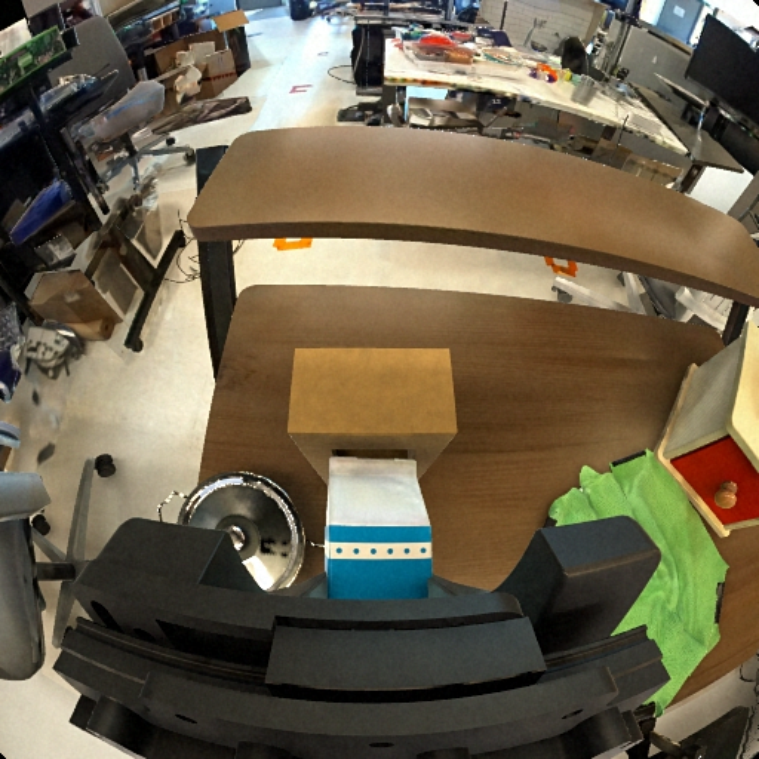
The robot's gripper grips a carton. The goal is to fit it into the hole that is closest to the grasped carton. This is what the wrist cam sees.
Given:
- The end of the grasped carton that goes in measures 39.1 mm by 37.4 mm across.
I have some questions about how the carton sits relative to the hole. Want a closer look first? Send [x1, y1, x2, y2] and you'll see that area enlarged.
[220, 410, 490, 680]
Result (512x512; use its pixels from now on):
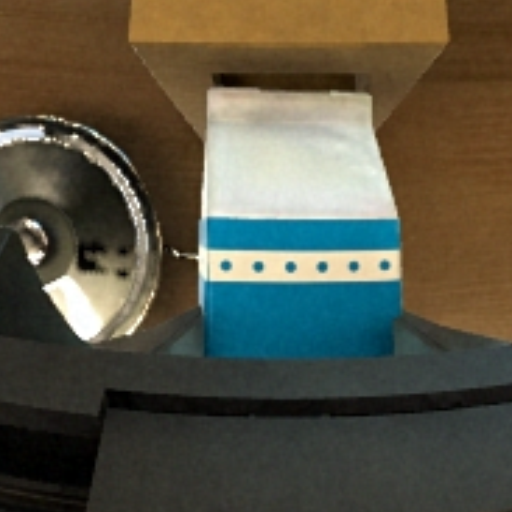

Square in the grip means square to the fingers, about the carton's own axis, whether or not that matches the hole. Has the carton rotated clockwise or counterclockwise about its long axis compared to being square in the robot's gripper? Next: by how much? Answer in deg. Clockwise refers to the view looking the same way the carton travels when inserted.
clockwise, 8°

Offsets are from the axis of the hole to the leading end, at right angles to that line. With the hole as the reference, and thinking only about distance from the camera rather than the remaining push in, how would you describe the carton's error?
Closer to the camera than the target

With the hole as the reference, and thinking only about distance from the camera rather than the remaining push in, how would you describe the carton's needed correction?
Further from the camera

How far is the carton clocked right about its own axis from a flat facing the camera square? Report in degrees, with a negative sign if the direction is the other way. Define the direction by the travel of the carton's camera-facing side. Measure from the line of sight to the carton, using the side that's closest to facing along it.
8

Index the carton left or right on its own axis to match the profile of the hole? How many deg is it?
left, 7°

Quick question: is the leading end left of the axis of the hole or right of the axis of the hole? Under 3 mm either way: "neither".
neither

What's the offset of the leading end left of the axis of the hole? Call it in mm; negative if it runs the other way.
-0.2
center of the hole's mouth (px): (289, 90)
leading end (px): (290, 89)
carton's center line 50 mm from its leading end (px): (291, 307)
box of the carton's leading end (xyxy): [209, 85, 370, 92]
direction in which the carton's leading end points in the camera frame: [-0.01, -0.91, 0.41]
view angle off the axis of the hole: 78°
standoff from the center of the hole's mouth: 5.2 mm
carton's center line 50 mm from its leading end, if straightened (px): (292, 307)
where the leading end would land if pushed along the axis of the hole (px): (290, 68)
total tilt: 0°
